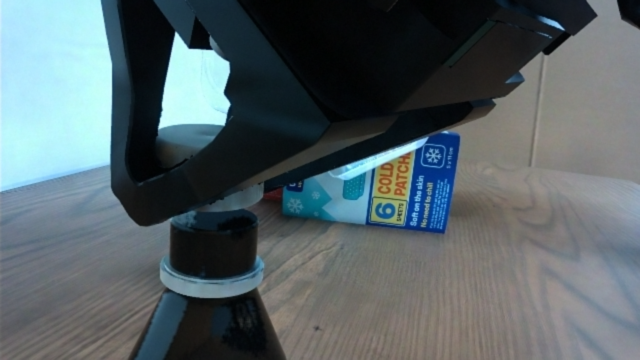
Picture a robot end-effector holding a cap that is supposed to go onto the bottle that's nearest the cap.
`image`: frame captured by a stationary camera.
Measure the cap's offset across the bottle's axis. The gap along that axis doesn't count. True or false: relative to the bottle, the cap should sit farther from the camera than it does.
True
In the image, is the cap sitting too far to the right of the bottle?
No
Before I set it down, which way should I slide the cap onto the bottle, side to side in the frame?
Right
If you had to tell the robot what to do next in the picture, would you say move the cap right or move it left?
I'd say move it right.
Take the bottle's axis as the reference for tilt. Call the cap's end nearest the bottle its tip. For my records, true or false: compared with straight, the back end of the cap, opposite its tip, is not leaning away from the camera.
True
